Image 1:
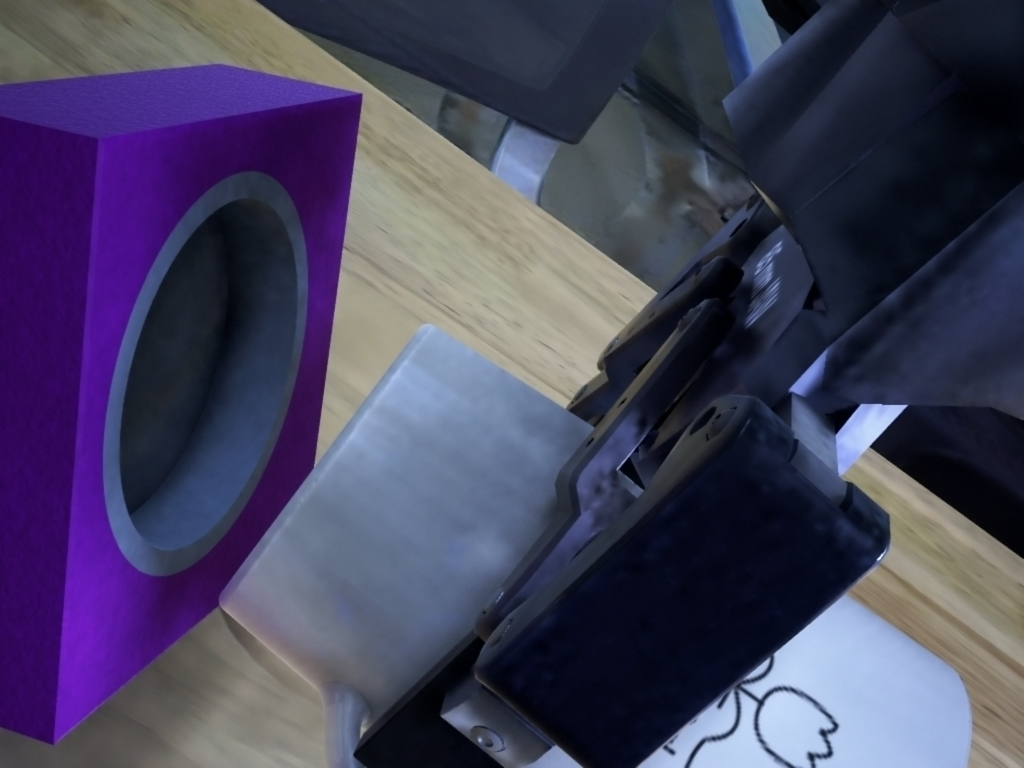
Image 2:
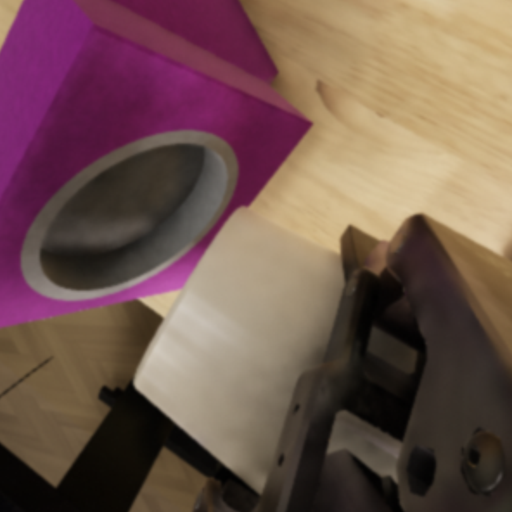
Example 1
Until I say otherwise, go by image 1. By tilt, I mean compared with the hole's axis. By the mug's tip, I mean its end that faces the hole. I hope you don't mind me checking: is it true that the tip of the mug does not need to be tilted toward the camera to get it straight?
Yes

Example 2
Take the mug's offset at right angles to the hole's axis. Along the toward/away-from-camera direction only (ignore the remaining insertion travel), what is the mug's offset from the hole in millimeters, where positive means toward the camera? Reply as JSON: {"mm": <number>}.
{"mm": 2.0}

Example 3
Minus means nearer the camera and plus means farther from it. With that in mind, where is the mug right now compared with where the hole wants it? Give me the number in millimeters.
-2.0 mm

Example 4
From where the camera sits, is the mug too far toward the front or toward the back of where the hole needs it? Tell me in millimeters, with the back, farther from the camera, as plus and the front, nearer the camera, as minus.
-2.0 mm

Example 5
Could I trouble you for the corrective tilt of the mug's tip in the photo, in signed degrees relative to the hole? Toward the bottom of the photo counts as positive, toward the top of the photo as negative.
+21°

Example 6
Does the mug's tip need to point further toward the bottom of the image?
Yes

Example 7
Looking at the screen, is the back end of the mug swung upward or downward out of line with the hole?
downward

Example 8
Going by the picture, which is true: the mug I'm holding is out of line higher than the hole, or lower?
lower

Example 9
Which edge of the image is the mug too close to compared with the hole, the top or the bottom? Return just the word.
bottom
